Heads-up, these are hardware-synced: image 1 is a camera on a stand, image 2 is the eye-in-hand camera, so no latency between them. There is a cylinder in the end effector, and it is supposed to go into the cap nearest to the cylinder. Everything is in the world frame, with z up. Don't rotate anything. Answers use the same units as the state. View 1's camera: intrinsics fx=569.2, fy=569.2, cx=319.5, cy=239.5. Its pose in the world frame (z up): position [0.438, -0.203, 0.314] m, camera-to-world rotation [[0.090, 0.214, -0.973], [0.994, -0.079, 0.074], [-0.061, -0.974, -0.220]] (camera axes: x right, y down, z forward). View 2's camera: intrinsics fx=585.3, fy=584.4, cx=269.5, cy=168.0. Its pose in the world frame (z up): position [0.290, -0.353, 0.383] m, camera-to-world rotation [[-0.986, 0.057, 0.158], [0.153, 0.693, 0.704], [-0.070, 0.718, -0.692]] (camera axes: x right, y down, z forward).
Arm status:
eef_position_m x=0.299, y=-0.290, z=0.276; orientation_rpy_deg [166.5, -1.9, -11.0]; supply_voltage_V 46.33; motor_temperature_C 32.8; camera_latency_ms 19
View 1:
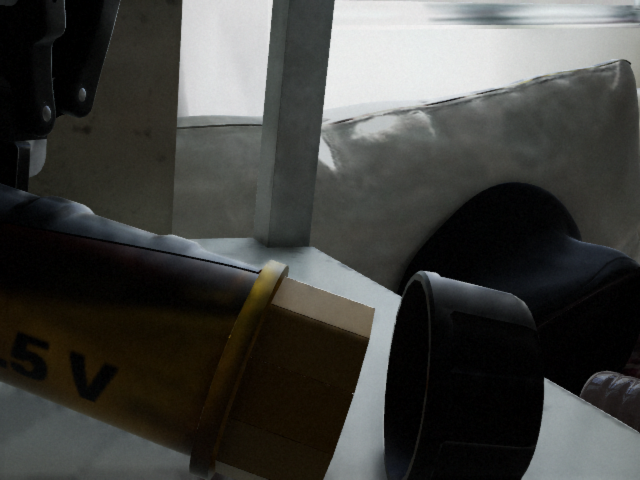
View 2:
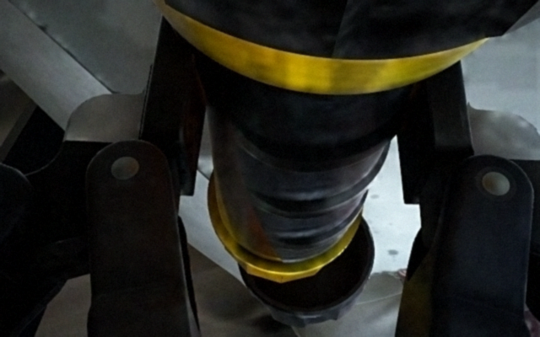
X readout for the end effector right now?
0.299
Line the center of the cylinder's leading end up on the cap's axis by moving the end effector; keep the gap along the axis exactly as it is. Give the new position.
x=0.291, y=-0.288, z=0.280
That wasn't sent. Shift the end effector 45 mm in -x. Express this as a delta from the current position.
x=-0.045, y=0.000, z=0.000
